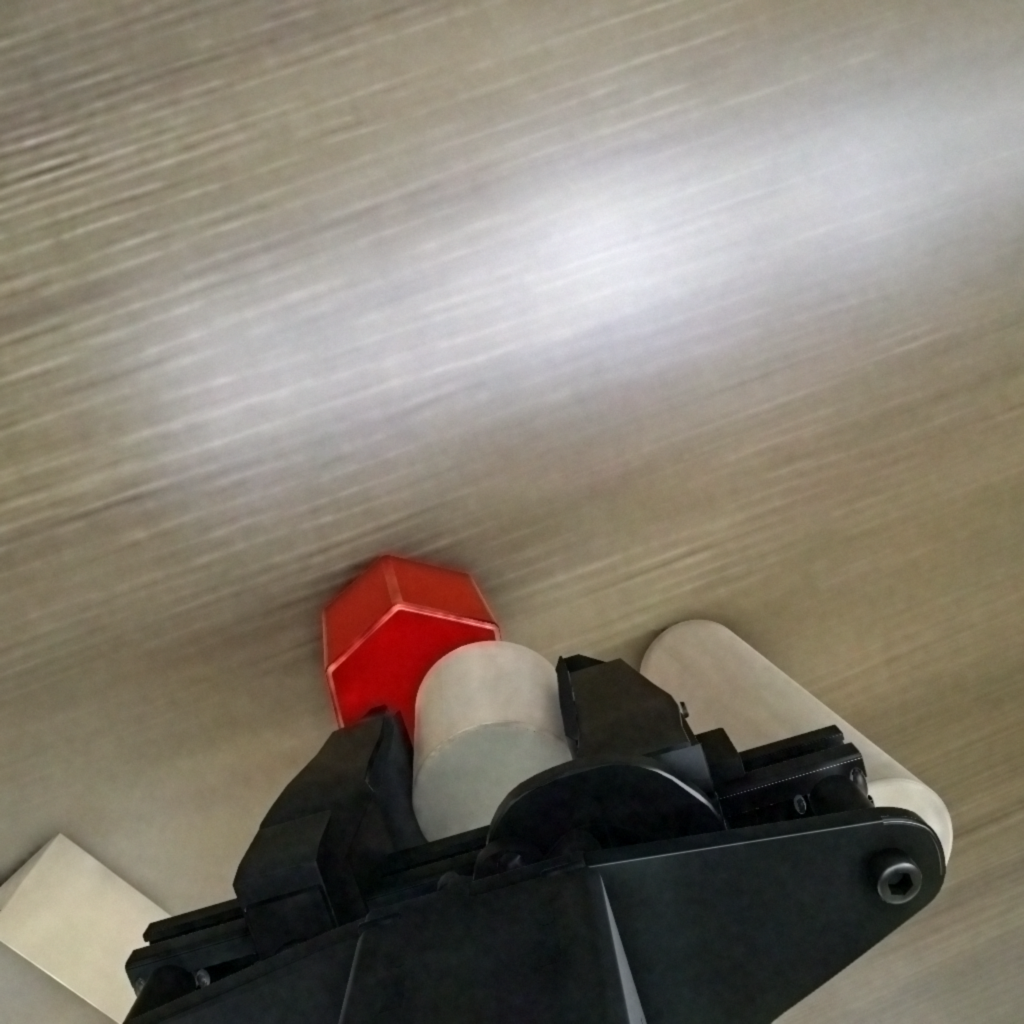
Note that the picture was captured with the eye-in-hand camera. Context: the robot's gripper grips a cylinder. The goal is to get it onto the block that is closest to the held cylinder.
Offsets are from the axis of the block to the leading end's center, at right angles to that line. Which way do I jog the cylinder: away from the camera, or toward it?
away

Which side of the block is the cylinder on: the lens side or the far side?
the lens side

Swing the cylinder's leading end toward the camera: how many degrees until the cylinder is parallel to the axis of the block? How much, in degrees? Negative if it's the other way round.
-5

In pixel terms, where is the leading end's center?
(492, 707)

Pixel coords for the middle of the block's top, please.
(422, 693)

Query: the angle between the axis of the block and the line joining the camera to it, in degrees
24°

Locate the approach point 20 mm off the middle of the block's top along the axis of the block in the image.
(433, 734)

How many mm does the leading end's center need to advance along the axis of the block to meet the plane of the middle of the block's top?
21.7 mm

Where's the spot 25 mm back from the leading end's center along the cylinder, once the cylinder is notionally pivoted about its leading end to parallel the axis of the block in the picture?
(517, 769)

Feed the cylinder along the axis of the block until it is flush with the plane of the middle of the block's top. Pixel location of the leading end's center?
(474, 665)
